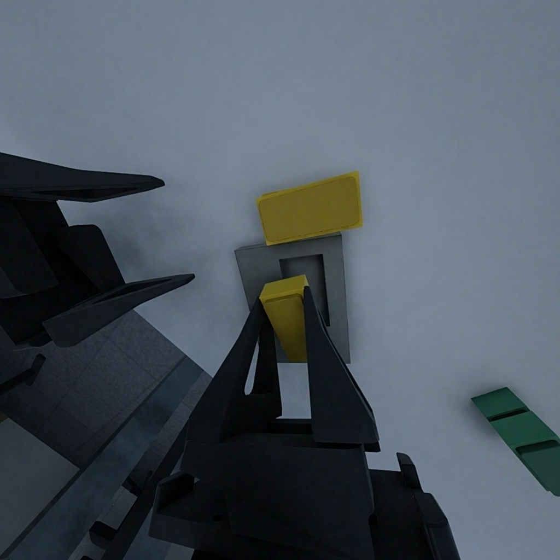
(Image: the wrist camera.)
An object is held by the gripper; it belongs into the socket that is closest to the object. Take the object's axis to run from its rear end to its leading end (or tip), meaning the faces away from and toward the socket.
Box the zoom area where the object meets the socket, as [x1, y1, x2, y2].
[200, 220, 380, 400]
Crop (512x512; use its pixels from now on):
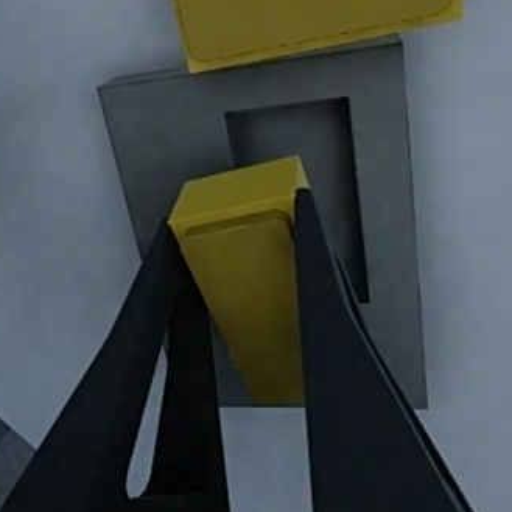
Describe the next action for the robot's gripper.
Swing the object's rear end 3° left and 8° closer to the camera, pivoting on its leading end. Twist it 8° clockwise, as seen from its rear end. Move the object 3.7 mm right and 8.4 mm closer to the camera. Then push it straight in.
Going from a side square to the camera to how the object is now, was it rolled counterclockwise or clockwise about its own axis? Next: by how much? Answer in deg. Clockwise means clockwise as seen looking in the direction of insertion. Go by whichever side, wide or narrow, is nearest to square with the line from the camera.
Counterclockwise, 23°
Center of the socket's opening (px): (299, 211)
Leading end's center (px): (276, 263)
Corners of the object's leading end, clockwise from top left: (185, 181), (298, 154), (358, 335), (259, 348)
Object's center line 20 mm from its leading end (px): (270, 313)
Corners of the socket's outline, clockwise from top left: (223, 111), (348, 95), (370, 303), (259, 307)
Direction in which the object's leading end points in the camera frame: [0.16, -0.49, 0.86]
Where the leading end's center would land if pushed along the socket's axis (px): (283, 232)
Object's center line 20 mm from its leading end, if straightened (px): (267, 303)
